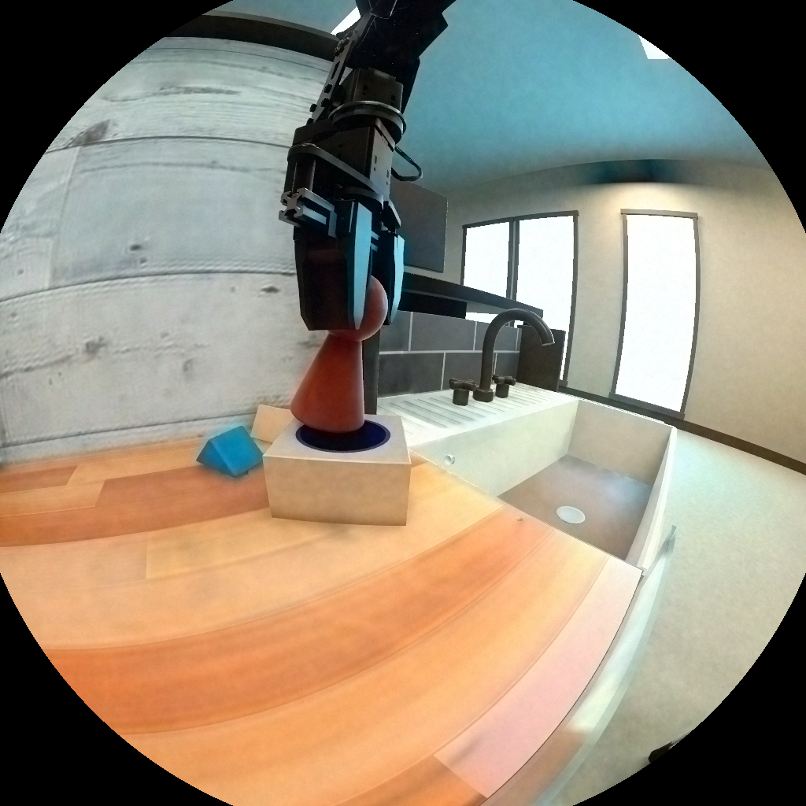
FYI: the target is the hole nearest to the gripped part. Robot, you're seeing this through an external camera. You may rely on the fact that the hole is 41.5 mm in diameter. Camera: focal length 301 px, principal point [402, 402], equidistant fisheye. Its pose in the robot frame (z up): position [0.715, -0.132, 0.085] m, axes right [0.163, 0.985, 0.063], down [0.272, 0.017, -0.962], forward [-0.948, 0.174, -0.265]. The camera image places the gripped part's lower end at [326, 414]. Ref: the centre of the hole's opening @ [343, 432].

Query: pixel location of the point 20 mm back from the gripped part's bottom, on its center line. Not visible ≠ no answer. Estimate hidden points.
[335, 377]

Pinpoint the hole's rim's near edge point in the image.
[344, 450]

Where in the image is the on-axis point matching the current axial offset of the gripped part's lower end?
[343, 422]

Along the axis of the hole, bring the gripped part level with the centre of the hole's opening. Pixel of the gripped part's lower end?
[327, 424]

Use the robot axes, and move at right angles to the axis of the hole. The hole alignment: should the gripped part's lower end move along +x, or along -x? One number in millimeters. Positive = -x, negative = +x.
-11.7

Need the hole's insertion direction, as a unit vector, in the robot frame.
[0.00, 0.00, -1.00]

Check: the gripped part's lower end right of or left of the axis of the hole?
left

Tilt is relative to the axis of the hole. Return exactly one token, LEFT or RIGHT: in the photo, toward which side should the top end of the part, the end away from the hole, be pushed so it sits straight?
LEFT

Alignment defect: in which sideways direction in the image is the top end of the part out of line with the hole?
Right

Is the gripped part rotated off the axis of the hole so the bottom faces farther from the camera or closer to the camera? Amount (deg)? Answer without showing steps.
8° farther

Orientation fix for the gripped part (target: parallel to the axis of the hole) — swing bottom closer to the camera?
yes

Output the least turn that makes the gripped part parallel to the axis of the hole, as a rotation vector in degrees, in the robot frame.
[13, -7, 0]

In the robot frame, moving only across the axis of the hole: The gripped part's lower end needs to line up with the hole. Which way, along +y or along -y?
+y

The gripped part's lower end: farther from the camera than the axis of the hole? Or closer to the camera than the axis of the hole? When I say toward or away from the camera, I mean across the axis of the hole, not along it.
farther

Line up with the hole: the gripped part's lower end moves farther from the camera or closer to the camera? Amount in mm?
12.1 mm closer
